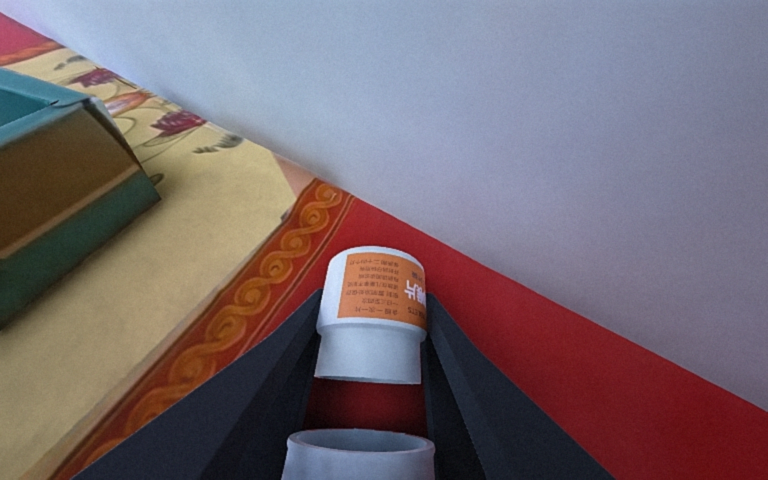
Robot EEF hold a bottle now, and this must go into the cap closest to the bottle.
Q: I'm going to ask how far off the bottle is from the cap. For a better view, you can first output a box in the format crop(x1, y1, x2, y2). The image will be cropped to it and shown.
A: crop(160, 170, 470, 480)
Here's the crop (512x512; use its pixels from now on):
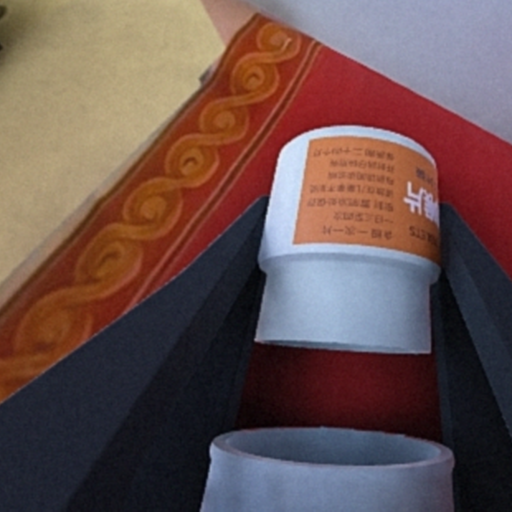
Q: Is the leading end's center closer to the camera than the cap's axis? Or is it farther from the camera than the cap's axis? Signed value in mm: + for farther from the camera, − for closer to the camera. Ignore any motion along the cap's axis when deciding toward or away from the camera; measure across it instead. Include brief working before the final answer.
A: Leading end at (343, 347), cap at (334, 442)
Gap along the axis ≈ 14.9 mm
Pushed straight in, it lands at (336, 440)
Its miss has a component of 2.0 px farther from the camera
Scale that way ≈ 0.89 px/mm
Offset = 2.0 / 0.89 = 2.2 mm
Answer: 2.2
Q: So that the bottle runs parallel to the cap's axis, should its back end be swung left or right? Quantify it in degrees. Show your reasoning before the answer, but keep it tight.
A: Leading end at (343, 347)
30 mm back along its center line: (354, 206)
If it were straight, that would be at (353, 206)
The difference has a component of 0.8 px right
At about 4.03 px/mm, that's 0.8 / 4.03 = 0.2 mm
Its back end leans asin(0.2 / 30) = 0° that way
Answer: 0°
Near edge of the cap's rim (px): (332, 465)
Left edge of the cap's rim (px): (228, 437)
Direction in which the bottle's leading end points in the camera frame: [-0.05, 0.84, -0.55]
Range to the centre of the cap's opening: 9.1 cm
